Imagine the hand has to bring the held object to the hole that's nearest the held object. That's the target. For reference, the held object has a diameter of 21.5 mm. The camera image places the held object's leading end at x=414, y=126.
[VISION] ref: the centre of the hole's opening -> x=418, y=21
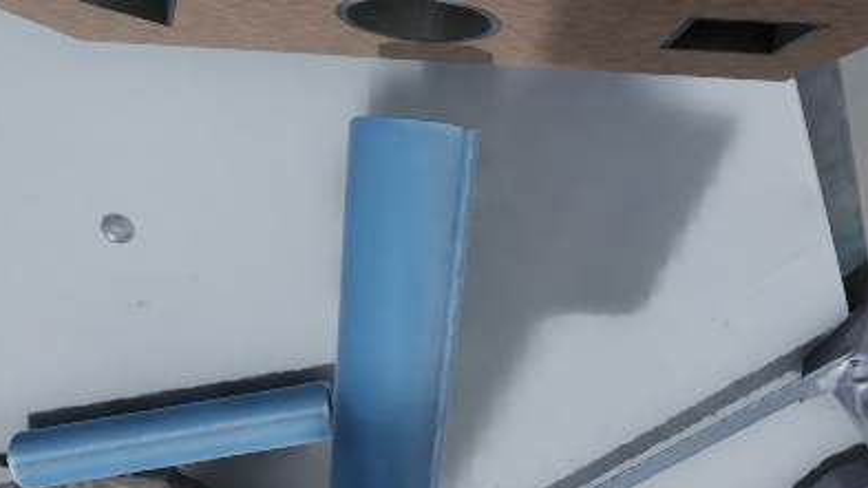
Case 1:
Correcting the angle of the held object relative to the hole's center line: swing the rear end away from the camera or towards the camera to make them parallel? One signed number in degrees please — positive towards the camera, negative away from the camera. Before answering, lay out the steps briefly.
Leading end at x=414, y=126
50 mm back along its center line: x=390, y=411
If it were straight, that would be at x=393, y=411
The difference has a component of 0.0 px towards the camera
At about 1.74 px/mm, that's 0.0 / 1.74 = 0.0 mm
Its rear end leans asin(0.0 / 50) = 0° that way
=> 0
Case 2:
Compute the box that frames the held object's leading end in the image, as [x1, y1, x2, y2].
[349, 115, 479, 134]
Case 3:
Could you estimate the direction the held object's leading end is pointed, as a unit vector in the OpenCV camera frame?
[0.09, -0.95, -0.31]
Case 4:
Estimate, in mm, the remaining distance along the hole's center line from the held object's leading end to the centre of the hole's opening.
14.4 mm
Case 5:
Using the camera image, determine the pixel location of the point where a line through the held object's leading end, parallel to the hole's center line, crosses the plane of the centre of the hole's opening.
x=421, y=26
